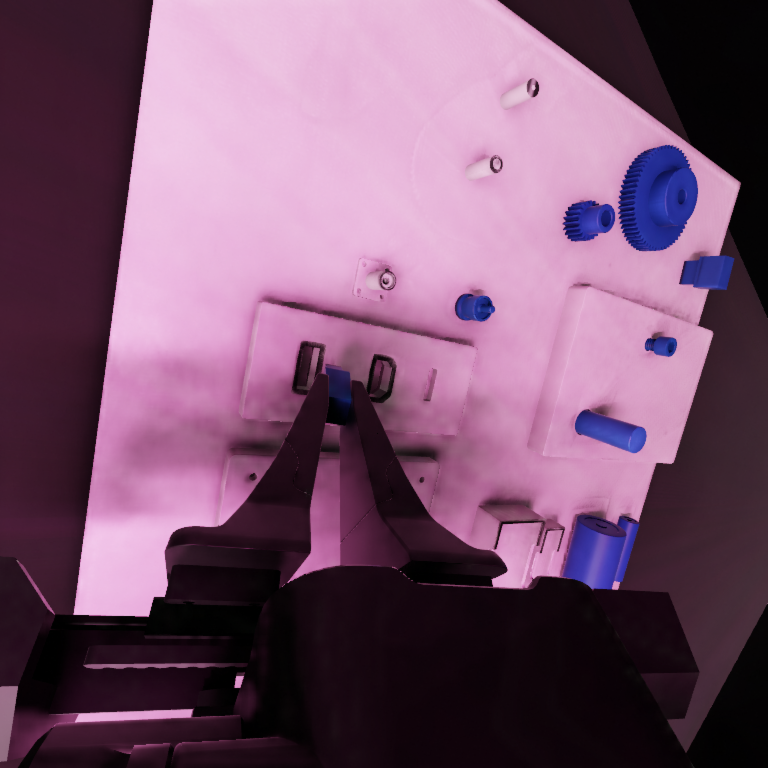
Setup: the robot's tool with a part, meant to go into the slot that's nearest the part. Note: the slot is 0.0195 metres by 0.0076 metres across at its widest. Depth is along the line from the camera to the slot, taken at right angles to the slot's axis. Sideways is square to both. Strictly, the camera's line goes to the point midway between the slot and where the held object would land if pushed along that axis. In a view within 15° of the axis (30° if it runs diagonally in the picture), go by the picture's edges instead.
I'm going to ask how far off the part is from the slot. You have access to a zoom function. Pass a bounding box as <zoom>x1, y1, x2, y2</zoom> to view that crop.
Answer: <zoom>270, 320, 390, 440</zoom>
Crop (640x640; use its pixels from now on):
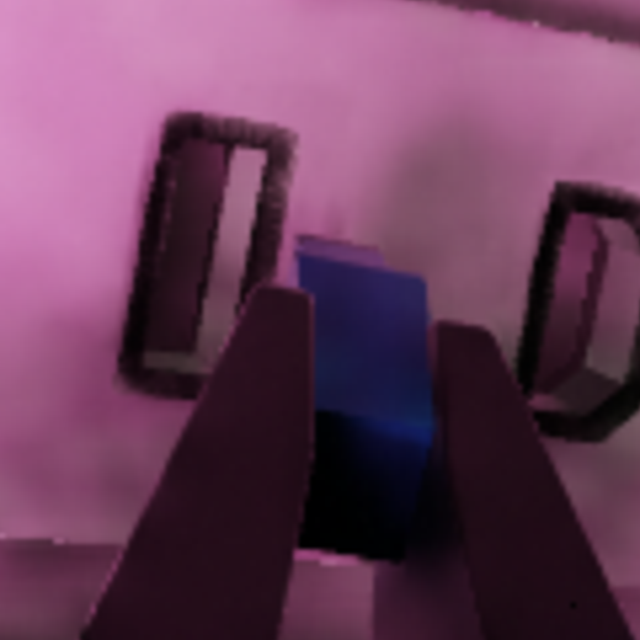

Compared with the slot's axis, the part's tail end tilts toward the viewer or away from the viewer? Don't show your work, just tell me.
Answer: toward

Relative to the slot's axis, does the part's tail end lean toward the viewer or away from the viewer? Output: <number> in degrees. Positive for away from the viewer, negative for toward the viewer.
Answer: -9

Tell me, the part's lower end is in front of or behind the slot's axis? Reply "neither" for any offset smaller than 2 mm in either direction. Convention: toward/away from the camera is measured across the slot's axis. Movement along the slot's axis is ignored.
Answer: behind

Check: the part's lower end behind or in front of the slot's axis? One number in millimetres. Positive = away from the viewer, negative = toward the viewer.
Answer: 4
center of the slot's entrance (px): [205, 259]
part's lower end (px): [311, 355]
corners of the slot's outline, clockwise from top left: [183, 136], [270, 151], [227, 379], [139, 368]
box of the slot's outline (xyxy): [139, 136, 270, 379]
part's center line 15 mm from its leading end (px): [333, 424]
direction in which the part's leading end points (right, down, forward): [-0.22, -0.32, 0.92]
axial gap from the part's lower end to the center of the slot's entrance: 20 mm
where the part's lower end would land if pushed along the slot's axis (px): [226, 302]
